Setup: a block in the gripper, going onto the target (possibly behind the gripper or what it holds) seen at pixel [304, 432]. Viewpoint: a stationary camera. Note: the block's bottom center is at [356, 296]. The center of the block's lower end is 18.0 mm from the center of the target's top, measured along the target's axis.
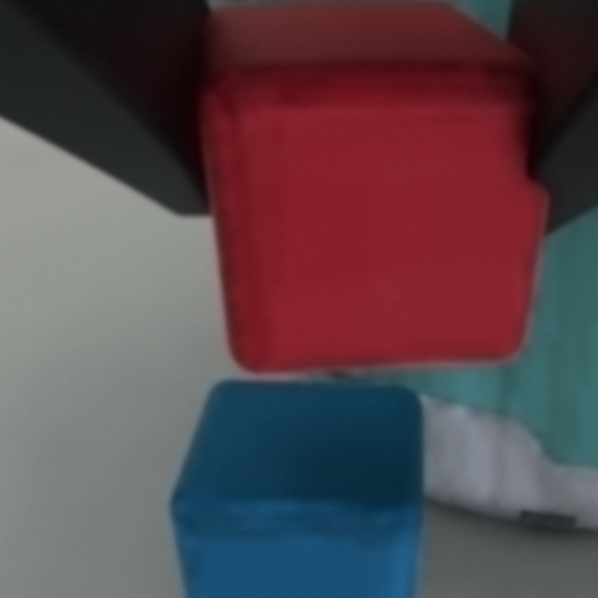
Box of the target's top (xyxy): [165, 373, 419, 511]
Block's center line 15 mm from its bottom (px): [356, 148]
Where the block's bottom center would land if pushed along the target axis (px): [357, 450]
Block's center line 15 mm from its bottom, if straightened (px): [351, 142]
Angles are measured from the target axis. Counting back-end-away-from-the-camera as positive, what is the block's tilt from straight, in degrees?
-7 degrees
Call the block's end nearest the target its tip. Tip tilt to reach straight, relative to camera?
7° toward the camera.
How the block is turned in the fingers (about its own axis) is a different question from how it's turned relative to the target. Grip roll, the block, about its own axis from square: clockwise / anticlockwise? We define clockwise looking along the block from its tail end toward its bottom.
Anticlockwise
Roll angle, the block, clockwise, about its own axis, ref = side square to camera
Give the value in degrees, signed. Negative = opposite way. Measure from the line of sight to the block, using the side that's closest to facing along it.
-11
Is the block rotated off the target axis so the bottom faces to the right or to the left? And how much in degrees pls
Left, 1 degree
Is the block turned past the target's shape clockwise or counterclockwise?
counterclockwise
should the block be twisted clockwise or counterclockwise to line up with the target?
clockwise
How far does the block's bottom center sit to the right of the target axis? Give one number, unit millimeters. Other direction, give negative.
5.7
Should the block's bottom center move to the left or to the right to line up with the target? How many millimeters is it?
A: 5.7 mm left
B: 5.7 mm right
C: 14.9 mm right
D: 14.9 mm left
A
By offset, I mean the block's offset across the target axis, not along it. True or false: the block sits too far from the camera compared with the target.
False
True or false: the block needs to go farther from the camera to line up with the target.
True
